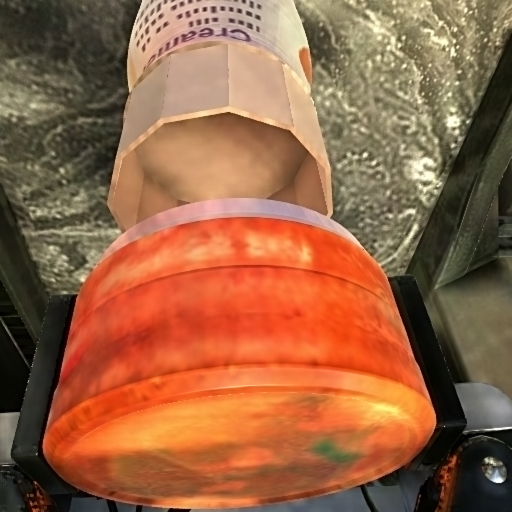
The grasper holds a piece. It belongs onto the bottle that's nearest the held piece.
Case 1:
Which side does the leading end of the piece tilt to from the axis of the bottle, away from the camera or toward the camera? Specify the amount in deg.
2.9 degrees toward
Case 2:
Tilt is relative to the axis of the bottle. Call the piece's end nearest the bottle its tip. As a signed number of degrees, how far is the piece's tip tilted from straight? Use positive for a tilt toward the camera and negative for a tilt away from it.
+2.9°
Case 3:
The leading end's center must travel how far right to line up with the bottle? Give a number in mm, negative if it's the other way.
-3
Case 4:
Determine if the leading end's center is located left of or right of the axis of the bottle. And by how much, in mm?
3 mm right
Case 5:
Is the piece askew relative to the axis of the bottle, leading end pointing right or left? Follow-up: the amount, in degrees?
1.4 degrees left
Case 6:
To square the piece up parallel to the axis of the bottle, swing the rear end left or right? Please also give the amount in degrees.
1.4 degrees left
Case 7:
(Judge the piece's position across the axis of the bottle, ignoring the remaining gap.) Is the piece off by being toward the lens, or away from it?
Toward the lens, 1 mm.
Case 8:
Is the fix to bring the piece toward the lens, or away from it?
Away from the lens, 1 mm.
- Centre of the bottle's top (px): (222,208)
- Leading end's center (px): (235,298)
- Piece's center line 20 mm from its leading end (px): (239,375)
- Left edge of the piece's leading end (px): (93,304)
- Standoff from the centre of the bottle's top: 33 mm
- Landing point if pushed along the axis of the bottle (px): (232,206)
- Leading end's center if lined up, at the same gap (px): (223,300)
